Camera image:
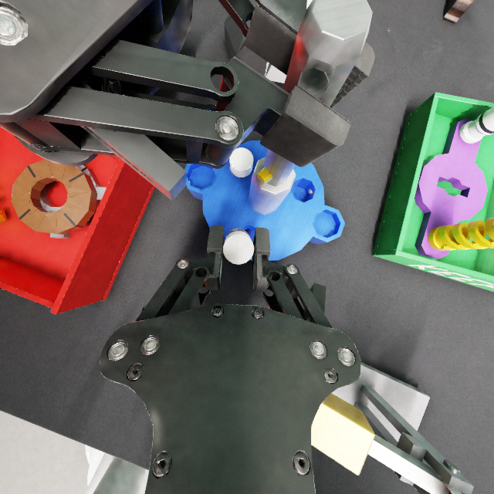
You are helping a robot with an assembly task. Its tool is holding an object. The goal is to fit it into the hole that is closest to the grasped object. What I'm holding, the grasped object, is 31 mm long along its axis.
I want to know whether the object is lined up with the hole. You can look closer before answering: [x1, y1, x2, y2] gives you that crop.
[200, 200, 300, 300]
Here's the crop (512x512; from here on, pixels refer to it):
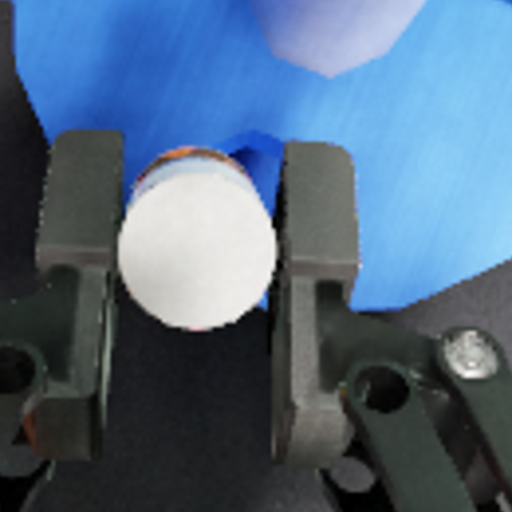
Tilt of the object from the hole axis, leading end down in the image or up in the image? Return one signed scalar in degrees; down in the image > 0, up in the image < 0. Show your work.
Leading end at (193, 209)
30 mm back along its center line: (197, 250)
If it were straight, that would be at (191, 185)
The difference has a component of 63.9 px down in the image
At about 8.84 px/mm, that's 63.9 / 8.84 = 7.2 mm
Its back end leans asin(7.2 / 30) = 14° that way, so its leading end points up in the image
Answer: -14
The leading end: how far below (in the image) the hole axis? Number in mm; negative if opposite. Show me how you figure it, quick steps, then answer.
Leading end at (193, 209), hole at (253, 192)
Gap along the axis ≈ 15.2 mm
Pushed straight in, it lands at (194, 217)
Its miss has a component of 25.1 px down in the image
Scale that way ≈ 6.42 px/mm
Offset = 25.1 / 6.42 = 3.9 mm
Answer: 3.9
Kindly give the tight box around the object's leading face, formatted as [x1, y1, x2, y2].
[129, 145, 257, 271]
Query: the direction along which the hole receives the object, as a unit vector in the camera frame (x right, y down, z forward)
[-0.04, 0.06, 1.00]
